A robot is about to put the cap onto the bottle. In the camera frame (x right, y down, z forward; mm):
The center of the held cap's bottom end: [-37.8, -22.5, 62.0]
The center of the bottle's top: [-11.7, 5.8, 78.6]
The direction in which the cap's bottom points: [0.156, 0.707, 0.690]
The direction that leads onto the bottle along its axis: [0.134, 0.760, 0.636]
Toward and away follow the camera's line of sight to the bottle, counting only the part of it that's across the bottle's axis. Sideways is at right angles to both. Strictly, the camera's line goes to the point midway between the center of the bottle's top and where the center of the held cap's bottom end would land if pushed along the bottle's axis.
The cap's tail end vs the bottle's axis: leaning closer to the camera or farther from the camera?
Closer

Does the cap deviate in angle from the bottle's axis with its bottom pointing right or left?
Right

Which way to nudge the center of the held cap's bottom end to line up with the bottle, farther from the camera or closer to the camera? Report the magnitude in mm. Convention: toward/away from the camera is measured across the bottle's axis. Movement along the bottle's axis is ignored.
Closer, 14.5 mm

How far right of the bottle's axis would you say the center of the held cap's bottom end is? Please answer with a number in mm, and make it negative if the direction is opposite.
-16.8
